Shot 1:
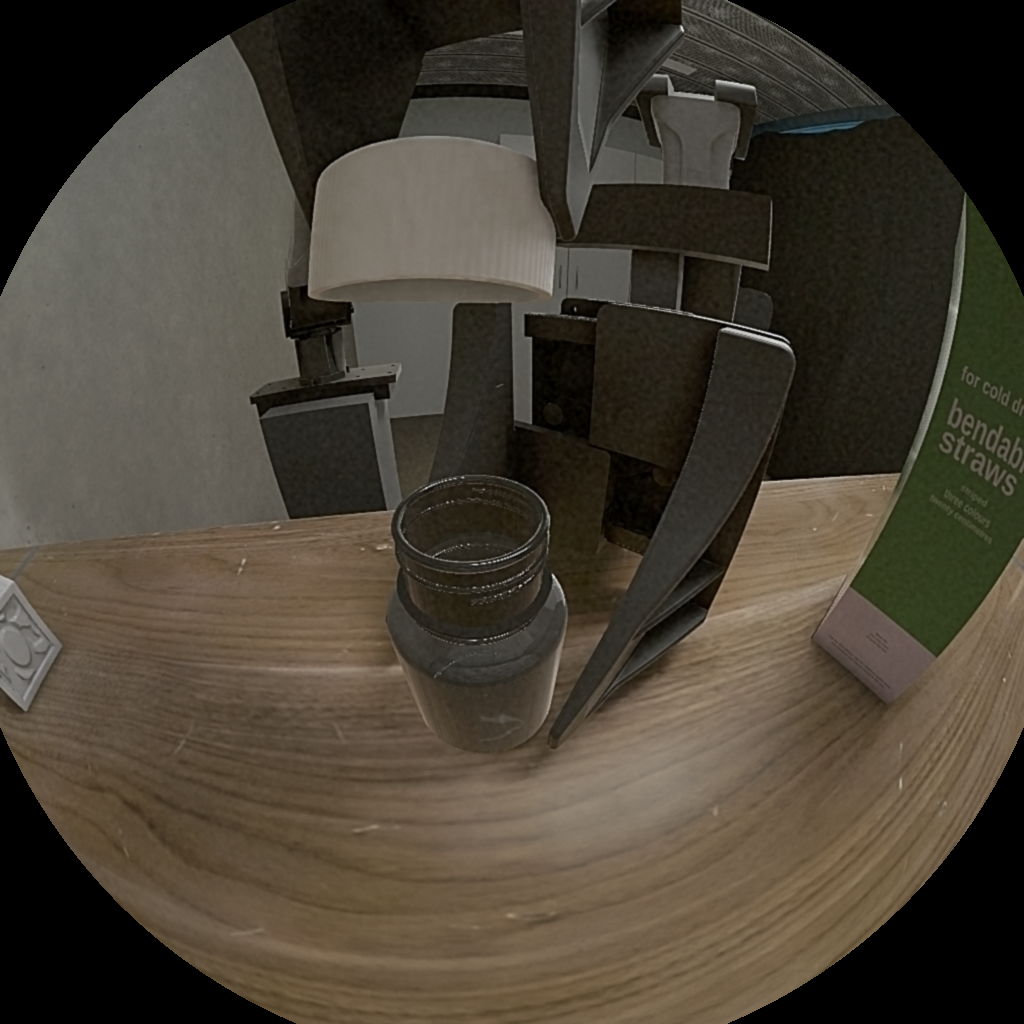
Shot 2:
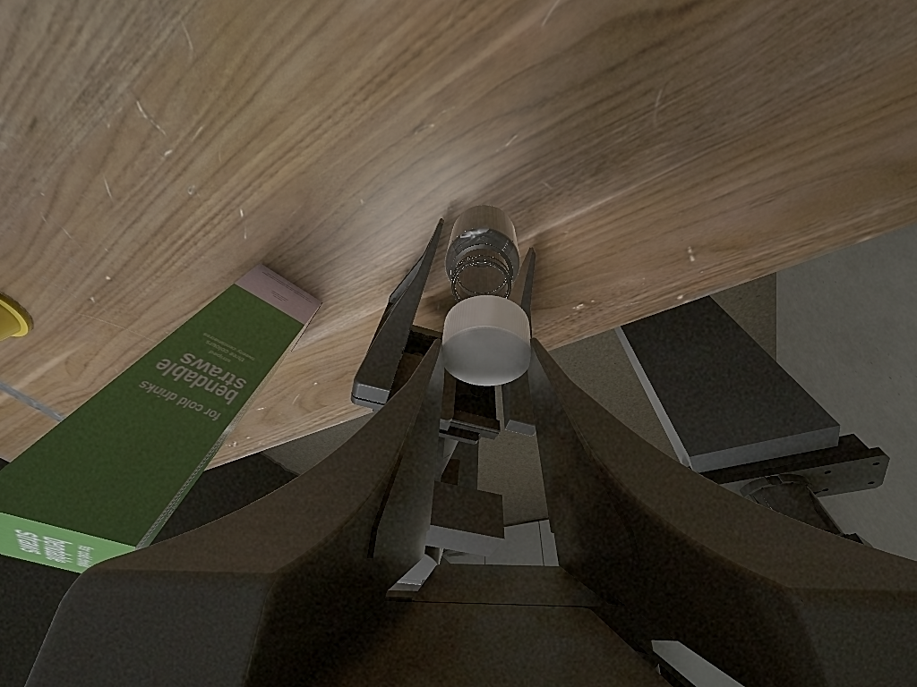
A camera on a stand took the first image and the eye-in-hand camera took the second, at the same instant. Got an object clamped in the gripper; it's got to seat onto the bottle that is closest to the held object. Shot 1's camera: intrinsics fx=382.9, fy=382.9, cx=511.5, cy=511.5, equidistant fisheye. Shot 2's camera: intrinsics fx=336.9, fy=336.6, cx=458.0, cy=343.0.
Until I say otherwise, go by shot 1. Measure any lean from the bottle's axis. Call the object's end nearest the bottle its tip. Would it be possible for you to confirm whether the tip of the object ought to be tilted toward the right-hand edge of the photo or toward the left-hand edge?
It ought to be tilted toward the right-hand edge.

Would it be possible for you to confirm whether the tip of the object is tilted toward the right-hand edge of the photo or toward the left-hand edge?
It is tilted toward the left-hand edge.

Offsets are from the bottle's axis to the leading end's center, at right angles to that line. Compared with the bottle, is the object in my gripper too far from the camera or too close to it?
It's too close to the camera.

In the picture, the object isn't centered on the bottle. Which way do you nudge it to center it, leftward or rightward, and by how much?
Rightward, 4.8 mm

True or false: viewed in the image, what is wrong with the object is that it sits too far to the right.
False

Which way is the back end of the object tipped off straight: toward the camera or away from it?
The back end is tipped away from the camera.

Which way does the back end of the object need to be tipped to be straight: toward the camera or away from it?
The back end needs to be tipped toward the camera.
